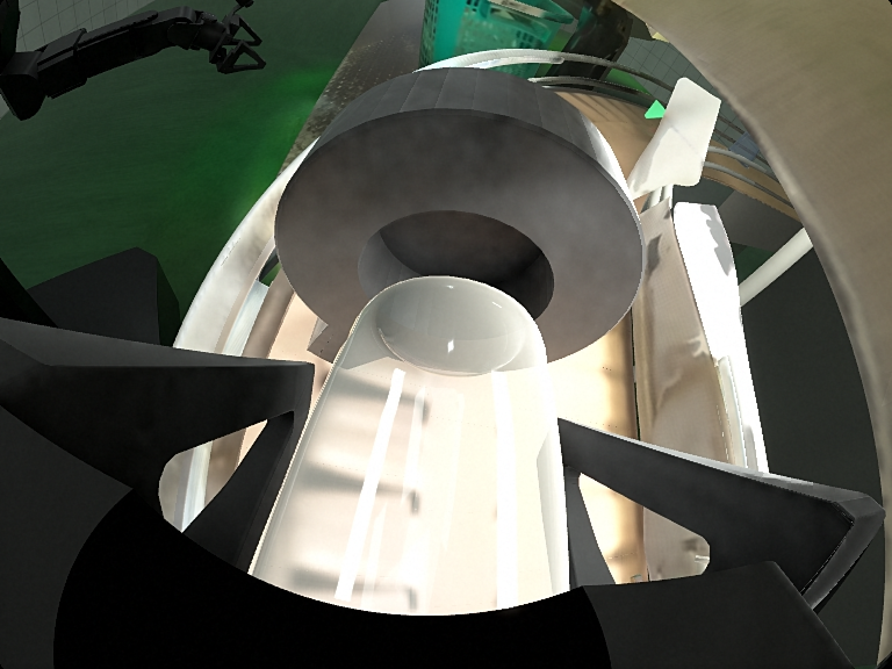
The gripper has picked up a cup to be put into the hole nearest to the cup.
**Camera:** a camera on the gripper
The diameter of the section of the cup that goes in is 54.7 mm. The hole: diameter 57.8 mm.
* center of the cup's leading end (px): (450, 334)
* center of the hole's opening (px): (454, 287)
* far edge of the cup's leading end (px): (444, 377)
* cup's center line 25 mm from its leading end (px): (437, 418)
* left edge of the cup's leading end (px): (366, 322)
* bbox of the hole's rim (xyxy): [357, 210, 553, 339]
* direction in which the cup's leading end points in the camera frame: [0.12, -0.79, 0.60]
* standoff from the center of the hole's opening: 16.0 mm
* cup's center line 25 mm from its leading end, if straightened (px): (438, 422)
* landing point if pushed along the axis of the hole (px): (456, 288)

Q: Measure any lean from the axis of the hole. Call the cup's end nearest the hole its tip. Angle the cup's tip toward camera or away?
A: toward

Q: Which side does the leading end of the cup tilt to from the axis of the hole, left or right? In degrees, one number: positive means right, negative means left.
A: 1

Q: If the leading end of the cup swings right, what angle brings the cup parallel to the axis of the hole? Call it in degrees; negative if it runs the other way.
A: -1

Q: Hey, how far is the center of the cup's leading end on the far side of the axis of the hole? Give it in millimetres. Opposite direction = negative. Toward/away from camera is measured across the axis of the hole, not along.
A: 0.1
